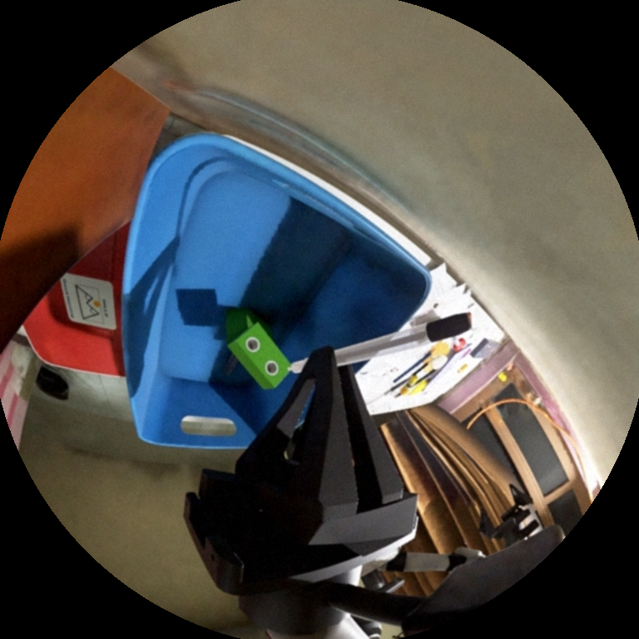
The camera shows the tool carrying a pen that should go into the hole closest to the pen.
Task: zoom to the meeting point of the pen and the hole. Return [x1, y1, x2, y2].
[220, 310, 320, 410]
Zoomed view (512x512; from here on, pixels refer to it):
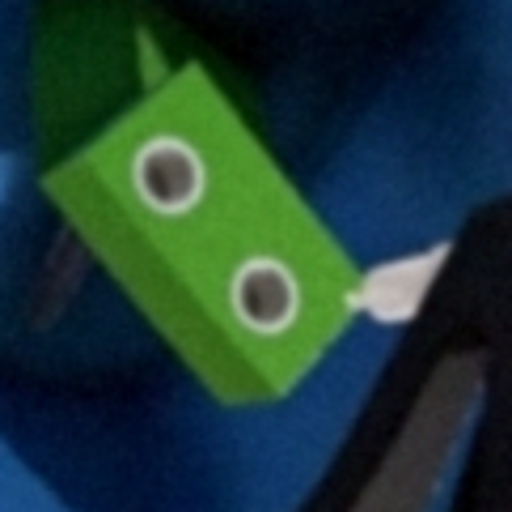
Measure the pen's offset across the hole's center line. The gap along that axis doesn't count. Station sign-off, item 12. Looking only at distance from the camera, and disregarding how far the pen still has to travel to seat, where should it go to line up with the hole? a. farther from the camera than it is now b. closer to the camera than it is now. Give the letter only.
a
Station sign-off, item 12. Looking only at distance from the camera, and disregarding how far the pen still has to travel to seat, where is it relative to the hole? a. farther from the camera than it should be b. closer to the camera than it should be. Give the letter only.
b
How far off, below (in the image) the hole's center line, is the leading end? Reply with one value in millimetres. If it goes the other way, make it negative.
4
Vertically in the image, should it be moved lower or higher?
Higher
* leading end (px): [348, 302]
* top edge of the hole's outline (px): [258, 266]
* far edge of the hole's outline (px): [290, 289]
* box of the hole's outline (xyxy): [239, 266, 290, 324]
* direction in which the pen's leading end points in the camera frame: [-0.63, 0.29, 0.72]
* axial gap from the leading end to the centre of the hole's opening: 28 mm
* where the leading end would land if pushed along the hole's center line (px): [250, 324]
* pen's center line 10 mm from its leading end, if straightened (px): [391, 291]
